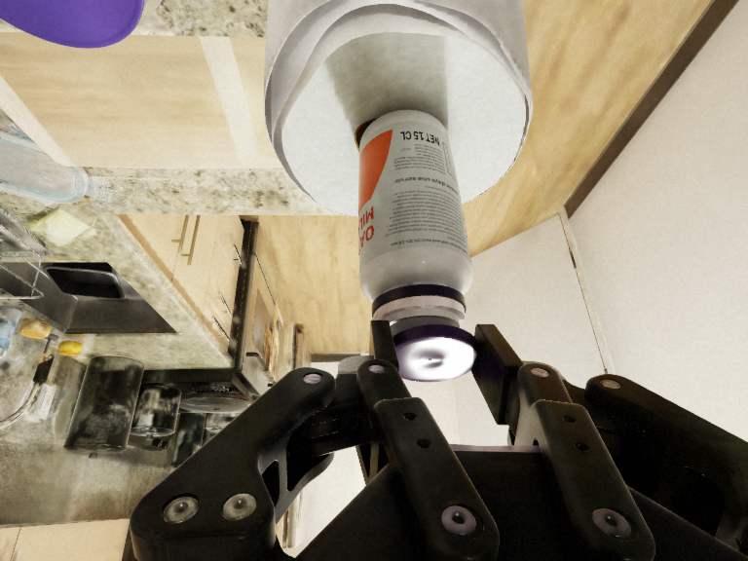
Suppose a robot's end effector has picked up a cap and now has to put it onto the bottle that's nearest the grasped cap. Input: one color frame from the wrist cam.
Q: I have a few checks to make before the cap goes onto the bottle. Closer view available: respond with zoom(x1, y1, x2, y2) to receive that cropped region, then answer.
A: zoom(330, 250, 500, 420)
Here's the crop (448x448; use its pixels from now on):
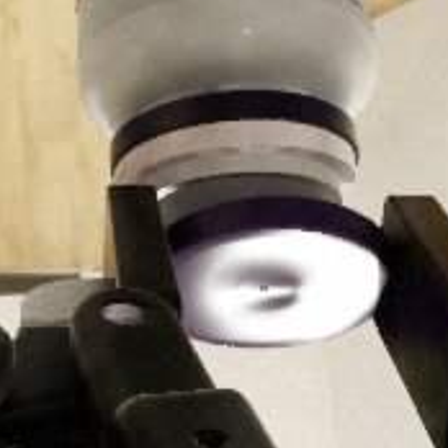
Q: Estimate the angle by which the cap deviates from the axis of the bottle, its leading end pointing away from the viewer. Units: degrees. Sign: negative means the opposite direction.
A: 12.1
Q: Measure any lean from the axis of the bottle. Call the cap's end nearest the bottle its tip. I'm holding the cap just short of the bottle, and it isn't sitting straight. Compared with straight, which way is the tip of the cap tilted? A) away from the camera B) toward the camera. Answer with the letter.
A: A
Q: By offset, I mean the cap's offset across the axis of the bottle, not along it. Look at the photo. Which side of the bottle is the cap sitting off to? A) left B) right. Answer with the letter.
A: B
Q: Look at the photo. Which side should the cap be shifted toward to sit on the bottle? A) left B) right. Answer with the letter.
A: A
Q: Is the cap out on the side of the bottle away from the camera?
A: Yes
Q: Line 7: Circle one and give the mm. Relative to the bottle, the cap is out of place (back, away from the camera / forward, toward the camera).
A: Back, away from the camera, 2.2 mm
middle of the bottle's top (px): (238, 212)
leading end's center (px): (265, 264)
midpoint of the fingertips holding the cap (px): (266, 243)
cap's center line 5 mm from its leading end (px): (268, 293)
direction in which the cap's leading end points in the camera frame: [0.00, -0.77, 0.64]
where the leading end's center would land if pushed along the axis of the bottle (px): (261, 215)
